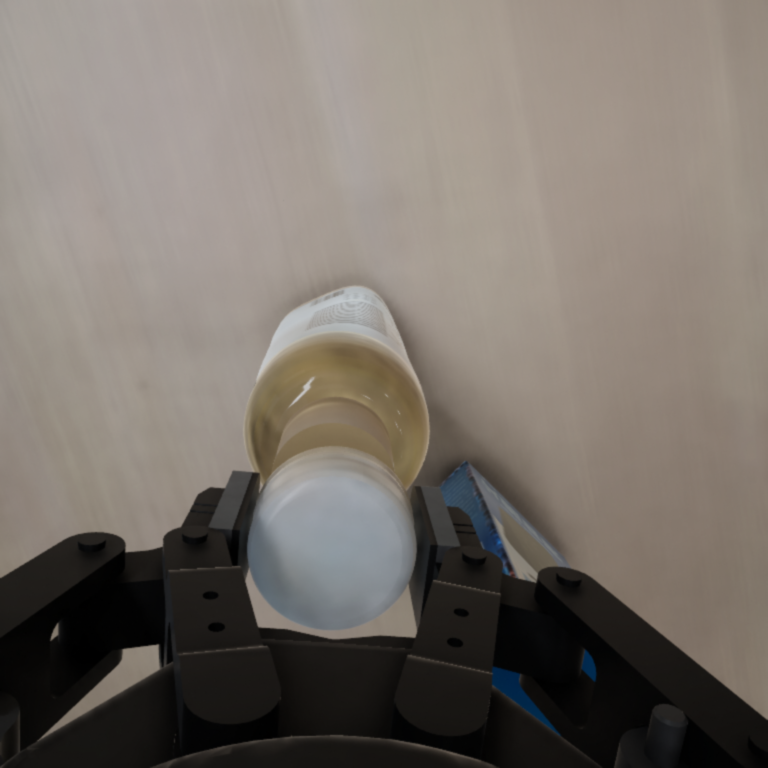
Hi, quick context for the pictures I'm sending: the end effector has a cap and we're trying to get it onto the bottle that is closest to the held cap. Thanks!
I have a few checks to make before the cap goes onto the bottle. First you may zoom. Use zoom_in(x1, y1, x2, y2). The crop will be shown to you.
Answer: zoom_in(140, 320, 460, 640)
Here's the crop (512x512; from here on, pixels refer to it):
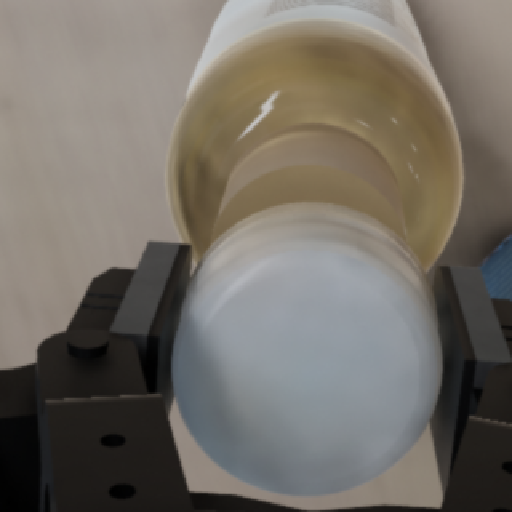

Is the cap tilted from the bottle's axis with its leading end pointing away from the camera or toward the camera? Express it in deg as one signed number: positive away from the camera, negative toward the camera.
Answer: 5

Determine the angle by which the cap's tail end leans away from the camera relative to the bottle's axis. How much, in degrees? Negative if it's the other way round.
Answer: -5

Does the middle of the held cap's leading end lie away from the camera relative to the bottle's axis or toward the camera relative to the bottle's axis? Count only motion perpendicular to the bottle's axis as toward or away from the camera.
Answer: Away

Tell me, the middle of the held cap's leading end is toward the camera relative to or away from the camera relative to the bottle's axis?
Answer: Away

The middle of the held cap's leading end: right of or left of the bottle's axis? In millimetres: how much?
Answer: Right, 1 mm

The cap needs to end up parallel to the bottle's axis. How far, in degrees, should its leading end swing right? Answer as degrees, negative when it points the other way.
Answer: 0

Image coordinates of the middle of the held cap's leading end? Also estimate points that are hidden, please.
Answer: [309, 325]

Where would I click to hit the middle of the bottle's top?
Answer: [309, 259]

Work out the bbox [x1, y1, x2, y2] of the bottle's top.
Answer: [208, 164, 409, 350]

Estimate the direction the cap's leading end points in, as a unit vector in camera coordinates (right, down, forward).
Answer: [-0.05, -0.17, 0.98]

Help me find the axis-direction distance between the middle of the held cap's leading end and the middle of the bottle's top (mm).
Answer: 19 mm

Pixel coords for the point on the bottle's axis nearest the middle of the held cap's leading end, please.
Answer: [305, 306]

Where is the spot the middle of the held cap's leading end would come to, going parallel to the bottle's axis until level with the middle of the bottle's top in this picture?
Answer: [312, 276]
